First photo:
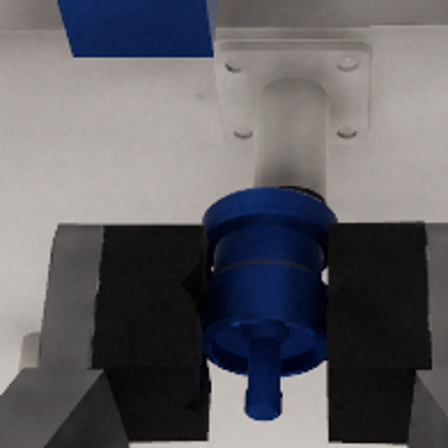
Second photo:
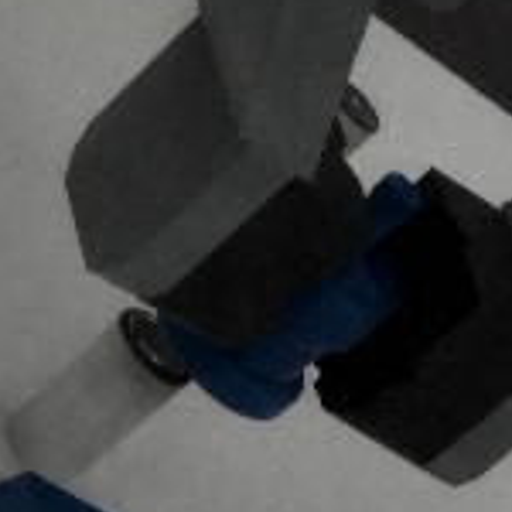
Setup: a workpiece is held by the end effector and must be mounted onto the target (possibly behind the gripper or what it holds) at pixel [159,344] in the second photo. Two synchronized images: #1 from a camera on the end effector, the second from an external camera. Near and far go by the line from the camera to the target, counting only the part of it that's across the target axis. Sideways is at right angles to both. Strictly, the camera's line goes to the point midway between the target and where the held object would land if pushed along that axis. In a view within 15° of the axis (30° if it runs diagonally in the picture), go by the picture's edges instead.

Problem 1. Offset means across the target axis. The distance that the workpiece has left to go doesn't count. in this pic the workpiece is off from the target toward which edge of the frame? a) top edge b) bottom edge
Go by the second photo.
b
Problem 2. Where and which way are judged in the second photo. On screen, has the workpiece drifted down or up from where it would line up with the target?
Down
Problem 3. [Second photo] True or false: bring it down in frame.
False
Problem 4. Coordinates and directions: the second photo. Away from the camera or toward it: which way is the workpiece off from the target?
toward
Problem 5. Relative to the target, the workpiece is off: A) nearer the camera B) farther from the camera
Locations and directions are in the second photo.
A
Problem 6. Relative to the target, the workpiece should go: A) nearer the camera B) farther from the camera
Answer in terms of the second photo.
B
